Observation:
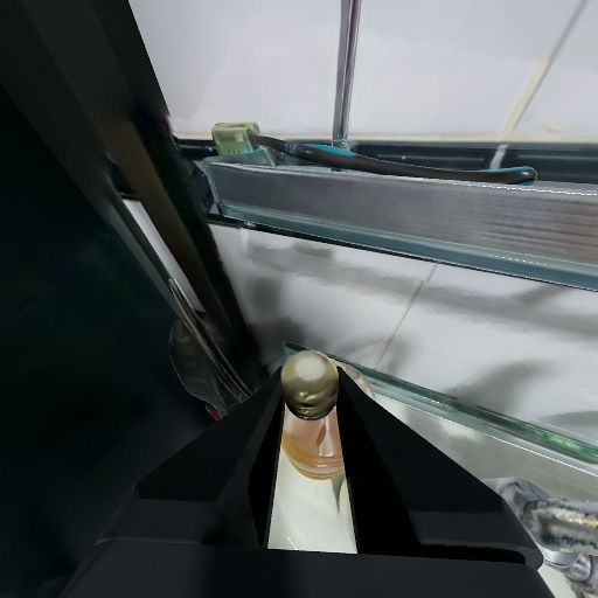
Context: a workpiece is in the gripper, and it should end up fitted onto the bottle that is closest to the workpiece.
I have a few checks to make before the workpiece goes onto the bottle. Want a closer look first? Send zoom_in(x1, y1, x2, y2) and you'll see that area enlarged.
zoom_in(210, 310, 370, 470)
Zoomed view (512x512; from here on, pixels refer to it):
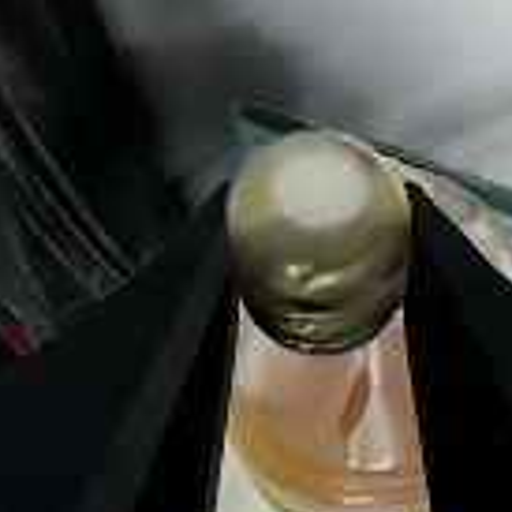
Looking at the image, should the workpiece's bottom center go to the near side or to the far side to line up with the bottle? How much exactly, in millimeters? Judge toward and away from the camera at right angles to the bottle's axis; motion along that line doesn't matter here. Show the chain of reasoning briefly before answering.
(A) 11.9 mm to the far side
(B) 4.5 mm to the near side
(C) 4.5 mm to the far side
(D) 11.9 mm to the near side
Bottom at (320, 259), bottle at (379, 212)
Gap along the axis ≈ 5.2 mm
Pushed straight on, it lands at (320, 270)
Its miss has a component of 67.2 px to the near side
Scale that way ≈ 5.65 px/mm
Offset = 67.2 / 5.65 = 11.9 mm
=> A
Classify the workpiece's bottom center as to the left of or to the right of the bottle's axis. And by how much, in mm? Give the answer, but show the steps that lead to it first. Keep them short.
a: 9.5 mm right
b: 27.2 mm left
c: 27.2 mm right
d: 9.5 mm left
Bottom at (320, 259), bottle at (379, 212)
Gap along the axis ≈ 5.2 mm
Pushed straight on, it lands at (320, 270)
Its miss has a component of 53.7 px left
Scale that way ≈ 5.67 px/mm
Offset = 53.7 / 5.67 = 9.5 mm
=> d
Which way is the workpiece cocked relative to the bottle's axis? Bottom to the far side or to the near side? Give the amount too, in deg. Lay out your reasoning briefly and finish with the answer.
If it were straight, the workpiece would be seen about 20° from end-on
It's seen about 20° from end-on
Its back end leans 20 - 20 = 0°
=> 0°
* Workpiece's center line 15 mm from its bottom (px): (319, 221)
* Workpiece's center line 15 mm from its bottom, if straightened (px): (320, 222)
